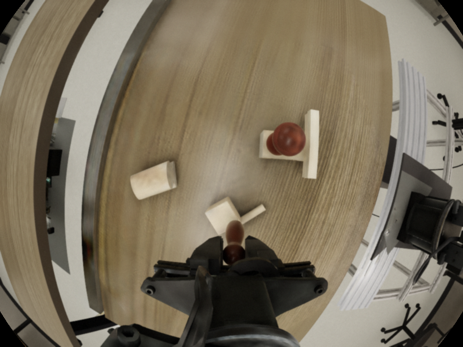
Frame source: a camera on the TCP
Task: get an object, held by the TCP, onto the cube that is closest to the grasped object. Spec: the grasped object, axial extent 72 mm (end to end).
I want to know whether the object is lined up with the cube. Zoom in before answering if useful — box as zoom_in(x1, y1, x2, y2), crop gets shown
zoom_in(180, 170, 280, 270)
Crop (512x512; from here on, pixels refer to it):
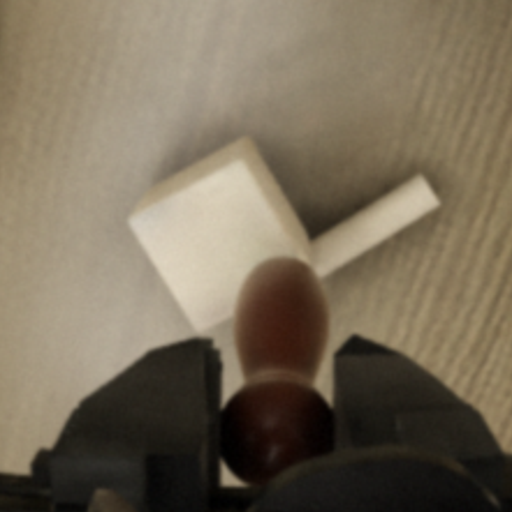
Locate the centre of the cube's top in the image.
(219, 250)
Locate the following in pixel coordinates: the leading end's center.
(282, 293)
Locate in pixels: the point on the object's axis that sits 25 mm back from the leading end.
(281, 338)
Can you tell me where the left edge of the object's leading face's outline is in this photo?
(241, 288)
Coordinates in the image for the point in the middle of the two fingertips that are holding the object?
(276, 403)
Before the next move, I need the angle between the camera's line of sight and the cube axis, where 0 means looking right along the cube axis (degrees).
18°
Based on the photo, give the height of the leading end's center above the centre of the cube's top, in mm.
3.3 mm
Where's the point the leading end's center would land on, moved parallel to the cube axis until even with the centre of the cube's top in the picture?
(282, 288)
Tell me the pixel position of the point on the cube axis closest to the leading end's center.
(217, 254)
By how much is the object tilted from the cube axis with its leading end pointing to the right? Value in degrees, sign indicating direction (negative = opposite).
0
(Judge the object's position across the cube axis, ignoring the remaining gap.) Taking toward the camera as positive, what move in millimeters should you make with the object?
6.9 mm
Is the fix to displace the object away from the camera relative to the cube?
No
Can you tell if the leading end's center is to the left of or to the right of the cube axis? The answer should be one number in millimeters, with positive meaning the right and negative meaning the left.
14.5
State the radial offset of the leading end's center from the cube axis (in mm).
16.1 mm
